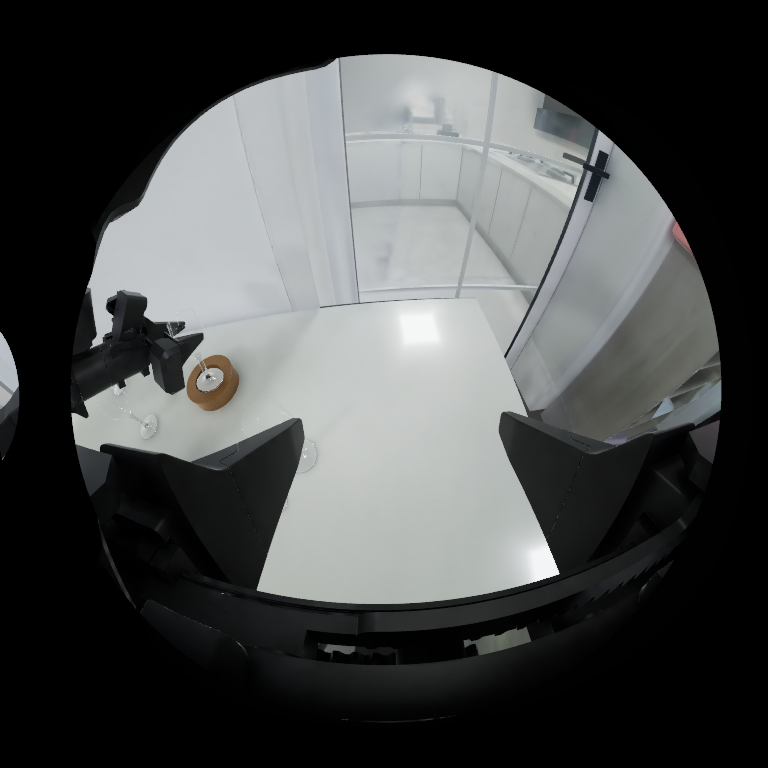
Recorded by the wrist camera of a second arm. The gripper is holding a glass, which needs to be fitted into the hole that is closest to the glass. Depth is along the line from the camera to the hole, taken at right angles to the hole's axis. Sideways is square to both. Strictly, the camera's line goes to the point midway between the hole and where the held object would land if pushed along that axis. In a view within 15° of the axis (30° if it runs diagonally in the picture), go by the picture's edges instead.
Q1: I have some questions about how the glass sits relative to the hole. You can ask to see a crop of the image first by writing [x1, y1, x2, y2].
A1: [130, 310, 250, 430]
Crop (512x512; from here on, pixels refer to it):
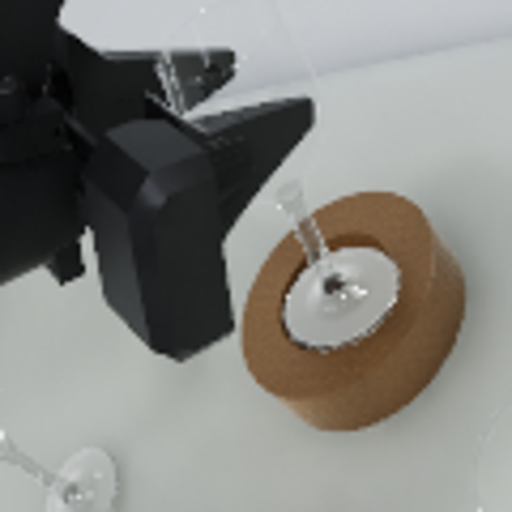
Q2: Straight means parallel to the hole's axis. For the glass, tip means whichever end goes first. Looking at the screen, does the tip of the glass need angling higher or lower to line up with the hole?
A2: Higher
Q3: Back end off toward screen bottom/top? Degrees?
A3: Toward screen top, 11.0°
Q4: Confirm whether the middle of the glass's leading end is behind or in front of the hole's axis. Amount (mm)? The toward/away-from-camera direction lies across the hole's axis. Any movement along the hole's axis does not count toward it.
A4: Hard to tell from this view: probably between 25.0 mm in front and 13.0 mm in front. A closer look or another angle would help.
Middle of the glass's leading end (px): (342, 299)
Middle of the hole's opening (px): (333, 289)
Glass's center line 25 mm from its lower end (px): (321, 260)
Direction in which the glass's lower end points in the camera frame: [-0.10, 0.63, 0.77]
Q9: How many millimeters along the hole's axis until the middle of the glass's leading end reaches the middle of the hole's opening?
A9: Hard to tell at this size: about 0 to 35 mm. A closer look would settle it.
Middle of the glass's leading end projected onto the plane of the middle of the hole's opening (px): (348, 306)
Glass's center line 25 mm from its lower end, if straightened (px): (312, 267)
